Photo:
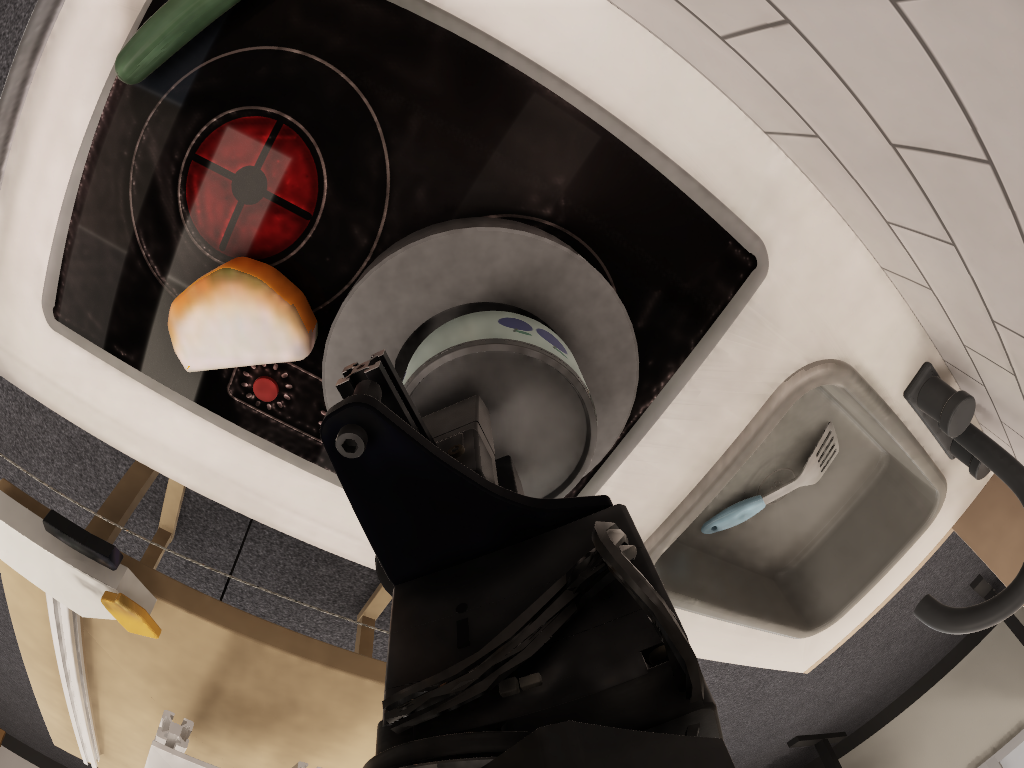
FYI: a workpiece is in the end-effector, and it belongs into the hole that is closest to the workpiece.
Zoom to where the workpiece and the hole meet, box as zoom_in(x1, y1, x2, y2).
zoom_in(300, 210, 620, 530)
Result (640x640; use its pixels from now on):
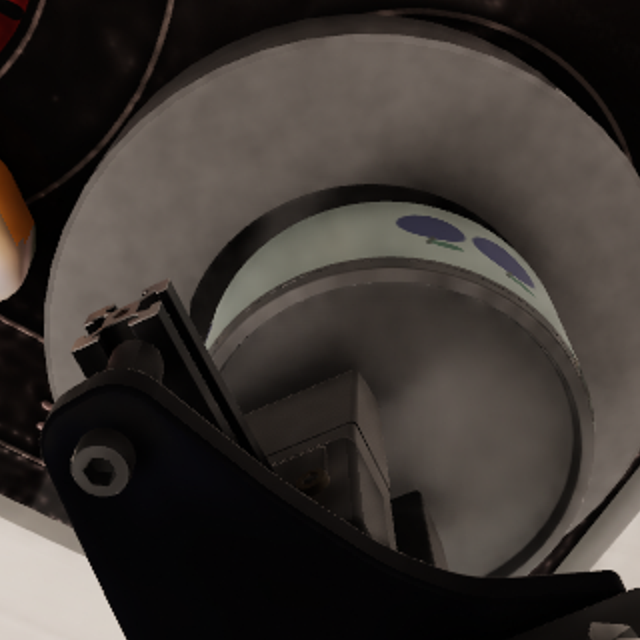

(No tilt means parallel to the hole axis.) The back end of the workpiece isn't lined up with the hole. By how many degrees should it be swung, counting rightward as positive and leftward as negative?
+3.3°

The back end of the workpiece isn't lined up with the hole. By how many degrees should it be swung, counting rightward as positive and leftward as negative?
+3.3°

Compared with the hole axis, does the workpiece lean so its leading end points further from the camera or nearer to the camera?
further

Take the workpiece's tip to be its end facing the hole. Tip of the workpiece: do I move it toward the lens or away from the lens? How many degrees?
Toward the lens, 2.4°

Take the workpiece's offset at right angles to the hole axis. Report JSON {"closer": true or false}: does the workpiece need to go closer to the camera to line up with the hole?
{"closer": true}

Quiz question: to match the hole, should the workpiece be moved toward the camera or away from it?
Toward it
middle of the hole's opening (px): [366, 362]
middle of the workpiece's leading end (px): [385, 375]
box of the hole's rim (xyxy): [181, 184, 547, 513]
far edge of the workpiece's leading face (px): [408, 523]
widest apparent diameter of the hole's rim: 368 px
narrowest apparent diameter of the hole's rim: 326 px
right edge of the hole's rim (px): [548, 332]
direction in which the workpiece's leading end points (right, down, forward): [-0.05, -0.42, 0.91]
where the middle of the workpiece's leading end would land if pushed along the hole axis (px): [383, 362]
